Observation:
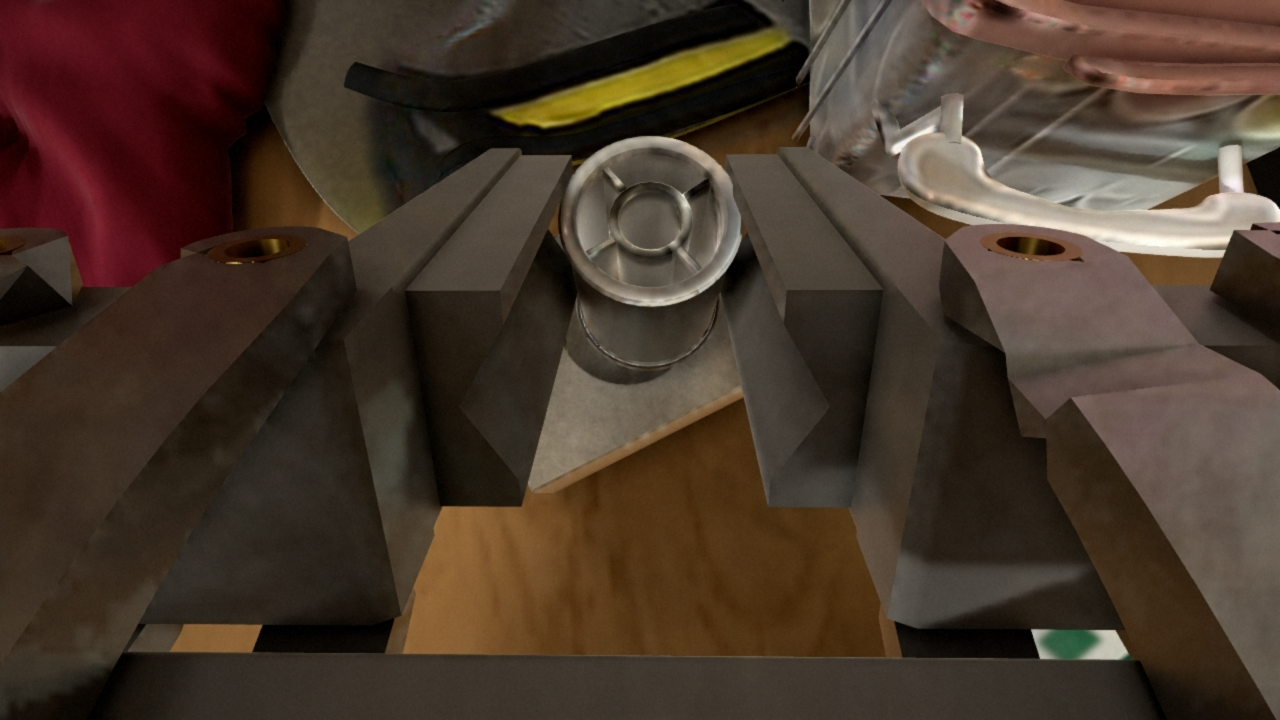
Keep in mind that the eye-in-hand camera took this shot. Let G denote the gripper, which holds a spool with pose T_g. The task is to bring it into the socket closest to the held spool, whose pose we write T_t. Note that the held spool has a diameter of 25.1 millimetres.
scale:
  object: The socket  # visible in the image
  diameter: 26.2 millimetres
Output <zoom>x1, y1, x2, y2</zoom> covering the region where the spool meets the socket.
<zoom>460, 170, 820, 530</zoom>
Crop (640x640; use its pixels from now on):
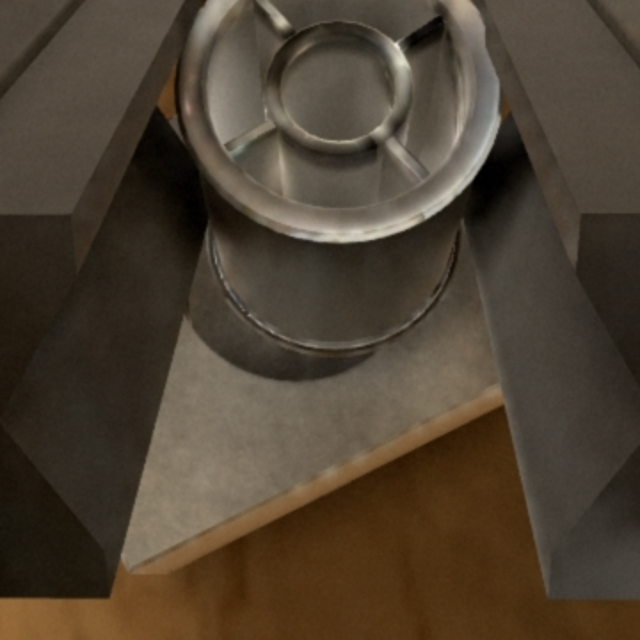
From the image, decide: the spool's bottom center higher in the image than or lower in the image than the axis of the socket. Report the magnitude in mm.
higher, 0.2 mm
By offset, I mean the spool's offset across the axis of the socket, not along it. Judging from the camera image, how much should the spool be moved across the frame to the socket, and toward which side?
3.9 mm toward the left
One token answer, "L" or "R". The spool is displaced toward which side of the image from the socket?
R
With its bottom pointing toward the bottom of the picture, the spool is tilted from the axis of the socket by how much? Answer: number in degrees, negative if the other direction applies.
4
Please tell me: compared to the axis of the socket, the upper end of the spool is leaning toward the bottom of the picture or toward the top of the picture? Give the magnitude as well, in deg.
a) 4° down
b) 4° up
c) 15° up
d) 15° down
b
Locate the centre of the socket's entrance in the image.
(295, 258)
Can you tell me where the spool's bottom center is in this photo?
(333, 234)
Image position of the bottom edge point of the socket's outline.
(295, 381)
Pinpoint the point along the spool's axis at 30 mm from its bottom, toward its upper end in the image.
(338, 102)
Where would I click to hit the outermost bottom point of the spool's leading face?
(334, 358)
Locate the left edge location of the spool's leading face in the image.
(206, 234)
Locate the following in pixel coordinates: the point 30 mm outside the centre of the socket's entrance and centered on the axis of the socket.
(291, 171)
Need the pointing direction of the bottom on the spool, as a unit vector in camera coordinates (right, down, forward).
[0.00, 0.26, 0.97]
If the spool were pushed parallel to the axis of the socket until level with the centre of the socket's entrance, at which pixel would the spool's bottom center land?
(332, 257)
